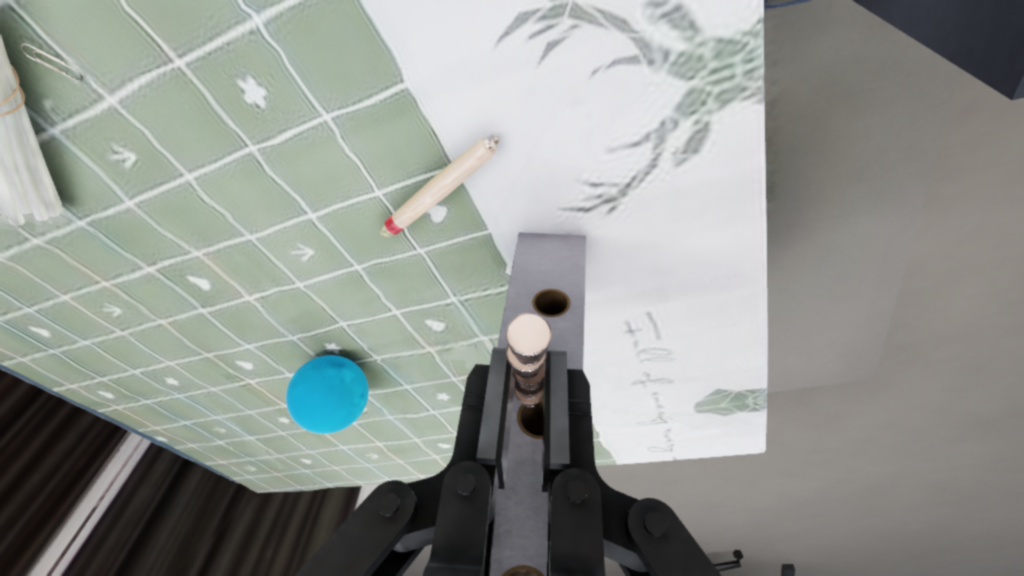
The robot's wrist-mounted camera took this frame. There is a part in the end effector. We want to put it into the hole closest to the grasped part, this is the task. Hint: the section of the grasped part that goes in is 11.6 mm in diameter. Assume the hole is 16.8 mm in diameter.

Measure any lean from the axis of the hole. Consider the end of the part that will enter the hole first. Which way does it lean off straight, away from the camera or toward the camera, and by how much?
Away from the camera, 18°
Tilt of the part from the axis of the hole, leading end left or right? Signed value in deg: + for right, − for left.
0
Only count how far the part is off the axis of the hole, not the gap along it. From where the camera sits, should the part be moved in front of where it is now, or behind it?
in front
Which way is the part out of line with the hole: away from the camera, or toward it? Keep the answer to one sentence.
It is out of line away from the camera.
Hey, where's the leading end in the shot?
(529, 397)
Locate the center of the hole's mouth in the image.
(540, 416)
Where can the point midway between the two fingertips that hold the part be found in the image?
(528, 382)
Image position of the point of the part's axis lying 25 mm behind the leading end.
(529, 383)
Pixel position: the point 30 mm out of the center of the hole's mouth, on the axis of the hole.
(540, 377)
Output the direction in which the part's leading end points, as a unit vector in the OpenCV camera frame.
[0.05, 0.43, 0.90]
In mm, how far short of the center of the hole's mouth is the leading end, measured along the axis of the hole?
9 mm
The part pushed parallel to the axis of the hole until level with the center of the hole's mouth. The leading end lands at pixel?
(530, 408)
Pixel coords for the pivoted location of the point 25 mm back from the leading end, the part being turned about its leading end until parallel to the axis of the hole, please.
(528, 363)
